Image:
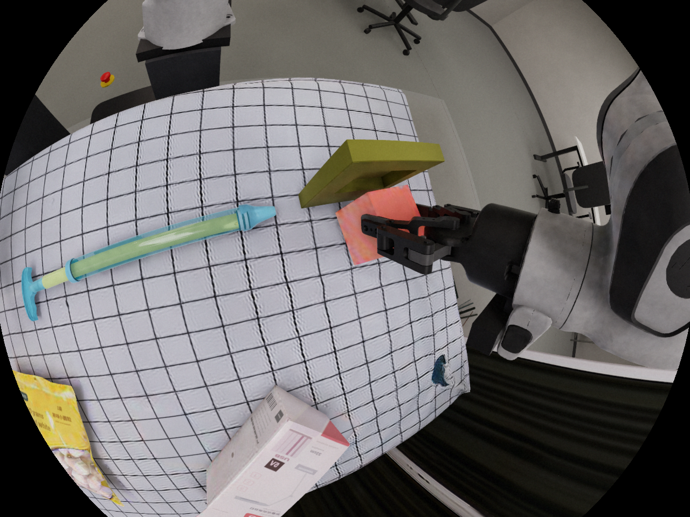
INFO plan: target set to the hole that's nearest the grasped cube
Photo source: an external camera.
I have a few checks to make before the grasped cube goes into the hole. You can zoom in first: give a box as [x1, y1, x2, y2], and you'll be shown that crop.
[290, 90, 440, 240]
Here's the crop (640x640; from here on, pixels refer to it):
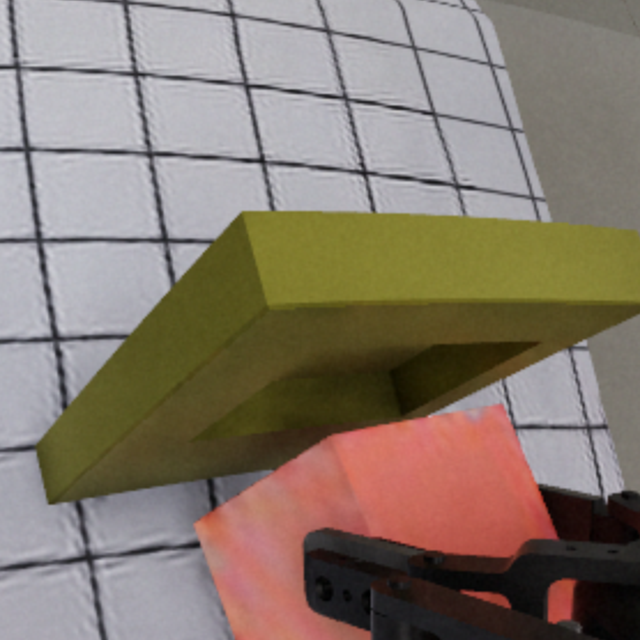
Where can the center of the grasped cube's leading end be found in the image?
[349, 460]
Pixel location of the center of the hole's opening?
[364, 389]
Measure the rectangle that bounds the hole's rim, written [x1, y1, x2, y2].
[187, 340, 551, 442]
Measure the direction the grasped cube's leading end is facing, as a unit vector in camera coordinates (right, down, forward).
[-0.35, -0.94, -0.02]
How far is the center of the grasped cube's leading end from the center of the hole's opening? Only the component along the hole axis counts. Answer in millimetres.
13 mm
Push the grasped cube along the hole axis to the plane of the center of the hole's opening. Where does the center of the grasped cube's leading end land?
[338, 417]
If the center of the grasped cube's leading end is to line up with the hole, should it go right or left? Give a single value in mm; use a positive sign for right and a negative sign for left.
9
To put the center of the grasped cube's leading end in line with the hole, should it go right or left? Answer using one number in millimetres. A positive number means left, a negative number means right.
-9
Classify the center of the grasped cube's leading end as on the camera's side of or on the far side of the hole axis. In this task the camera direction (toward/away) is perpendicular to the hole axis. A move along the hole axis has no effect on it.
far side
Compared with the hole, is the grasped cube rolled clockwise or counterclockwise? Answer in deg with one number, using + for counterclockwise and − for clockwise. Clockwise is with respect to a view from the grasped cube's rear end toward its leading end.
-8
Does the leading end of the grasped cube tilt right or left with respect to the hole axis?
left
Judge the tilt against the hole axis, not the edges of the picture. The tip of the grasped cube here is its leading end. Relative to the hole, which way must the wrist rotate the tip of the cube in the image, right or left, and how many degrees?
Right, 7 degrees
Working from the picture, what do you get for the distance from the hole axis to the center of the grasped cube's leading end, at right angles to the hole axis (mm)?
29
